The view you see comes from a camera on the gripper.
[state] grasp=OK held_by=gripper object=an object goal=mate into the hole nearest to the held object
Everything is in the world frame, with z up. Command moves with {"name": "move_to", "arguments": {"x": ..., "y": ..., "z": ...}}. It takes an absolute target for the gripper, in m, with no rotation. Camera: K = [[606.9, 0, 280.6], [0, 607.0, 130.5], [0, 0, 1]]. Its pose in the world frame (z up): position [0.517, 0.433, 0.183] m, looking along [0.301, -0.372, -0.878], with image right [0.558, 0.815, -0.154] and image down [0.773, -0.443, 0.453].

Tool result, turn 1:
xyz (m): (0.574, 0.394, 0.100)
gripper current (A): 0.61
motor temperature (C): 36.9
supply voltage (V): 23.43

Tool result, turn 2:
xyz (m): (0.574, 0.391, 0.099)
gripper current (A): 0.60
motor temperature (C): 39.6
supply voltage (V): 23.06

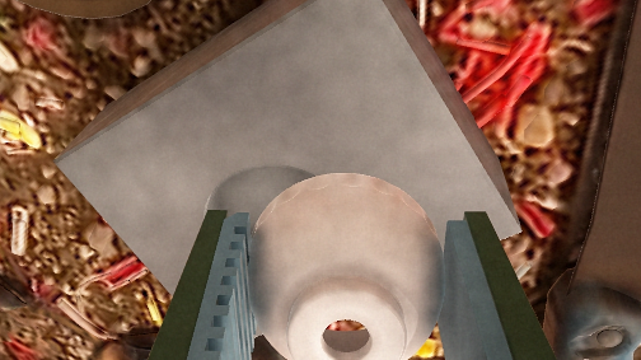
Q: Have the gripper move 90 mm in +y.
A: {"name": "move_to", "arguments": {"x": 0.574, "y": 0.481, "z": 0.099}}
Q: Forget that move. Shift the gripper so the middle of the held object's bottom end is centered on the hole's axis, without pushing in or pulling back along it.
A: {"name": "move_to", "arguments": {"x": 0.578, "y": 0.368, "z": 0.099}}
